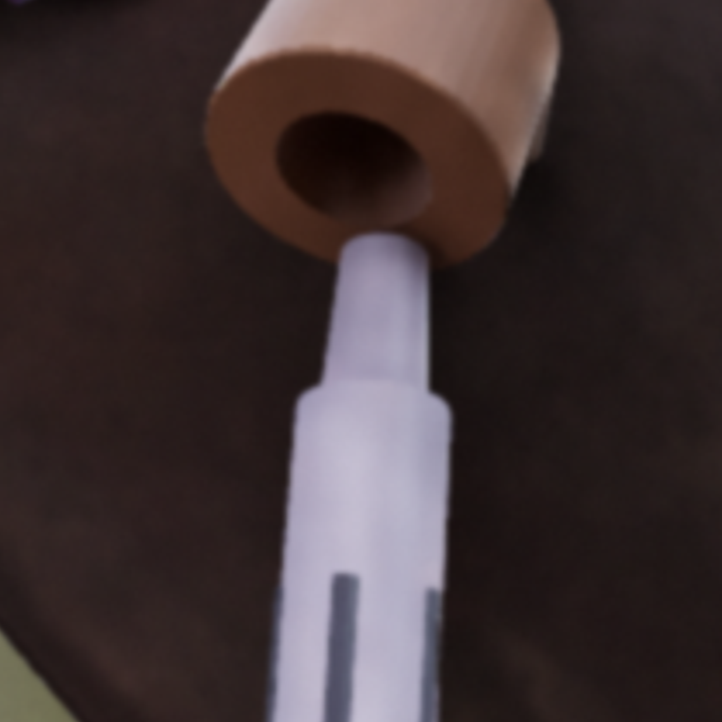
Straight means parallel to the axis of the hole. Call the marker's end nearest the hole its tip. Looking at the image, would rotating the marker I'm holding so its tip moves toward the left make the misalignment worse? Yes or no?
Yes
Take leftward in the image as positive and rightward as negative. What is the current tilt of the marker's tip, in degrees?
15°
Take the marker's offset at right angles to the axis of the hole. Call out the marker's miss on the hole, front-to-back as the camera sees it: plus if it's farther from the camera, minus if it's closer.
+9.7 mm
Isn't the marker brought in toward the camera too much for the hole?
No
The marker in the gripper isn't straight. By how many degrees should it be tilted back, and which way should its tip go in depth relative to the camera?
6°, tip away from the camera
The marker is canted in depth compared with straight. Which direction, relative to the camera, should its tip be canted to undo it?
Away from the camera
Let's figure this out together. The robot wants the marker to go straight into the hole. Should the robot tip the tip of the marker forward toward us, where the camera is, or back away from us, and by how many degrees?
Back away from us, 6 degrees.
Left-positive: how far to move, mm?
7.1 mm
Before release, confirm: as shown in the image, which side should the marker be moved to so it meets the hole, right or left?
Left
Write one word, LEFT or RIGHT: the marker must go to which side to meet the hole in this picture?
LEFT
